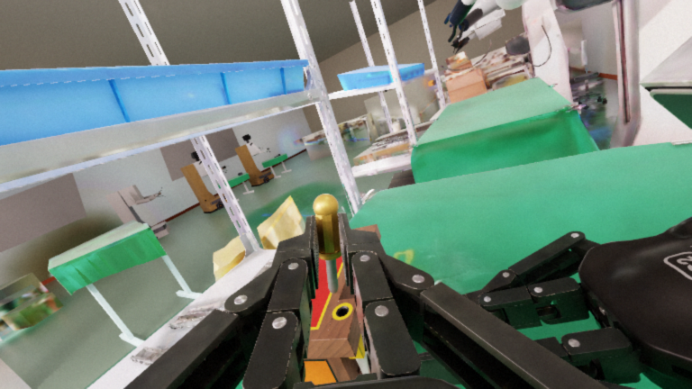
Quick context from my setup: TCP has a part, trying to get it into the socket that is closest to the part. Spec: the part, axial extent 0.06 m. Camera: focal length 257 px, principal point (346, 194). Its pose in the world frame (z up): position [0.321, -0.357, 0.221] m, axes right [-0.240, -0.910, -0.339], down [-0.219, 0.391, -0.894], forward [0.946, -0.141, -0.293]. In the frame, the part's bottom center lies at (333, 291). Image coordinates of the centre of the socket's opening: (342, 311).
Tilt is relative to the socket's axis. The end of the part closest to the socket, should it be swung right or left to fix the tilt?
It should be swung right.
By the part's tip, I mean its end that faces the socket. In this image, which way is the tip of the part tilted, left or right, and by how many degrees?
Left, 16 degrees
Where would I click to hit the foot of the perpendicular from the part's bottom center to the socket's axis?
(335, 294)
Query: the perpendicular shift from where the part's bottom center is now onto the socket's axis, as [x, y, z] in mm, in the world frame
[-3.4, -0.1, 0.0]
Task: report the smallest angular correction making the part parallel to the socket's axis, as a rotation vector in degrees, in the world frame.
[-16, -1, 0]
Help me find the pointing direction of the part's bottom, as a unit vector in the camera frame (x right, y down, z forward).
[0.07, 0.97, 0.23]
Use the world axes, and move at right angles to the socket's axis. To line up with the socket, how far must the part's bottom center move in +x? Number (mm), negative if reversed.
-3.4
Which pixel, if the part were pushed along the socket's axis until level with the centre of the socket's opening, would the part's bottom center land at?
(341, 307)
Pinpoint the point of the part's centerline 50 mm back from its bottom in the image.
(326, 211)
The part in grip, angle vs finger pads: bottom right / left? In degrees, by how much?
0°
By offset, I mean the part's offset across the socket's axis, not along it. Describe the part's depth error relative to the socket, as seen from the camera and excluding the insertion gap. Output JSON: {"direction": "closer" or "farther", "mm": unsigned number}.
{"direction": "farther", "mm": 3.4}
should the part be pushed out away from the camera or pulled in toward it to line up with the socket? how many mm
pulled in toward the camera, 3.4 mm
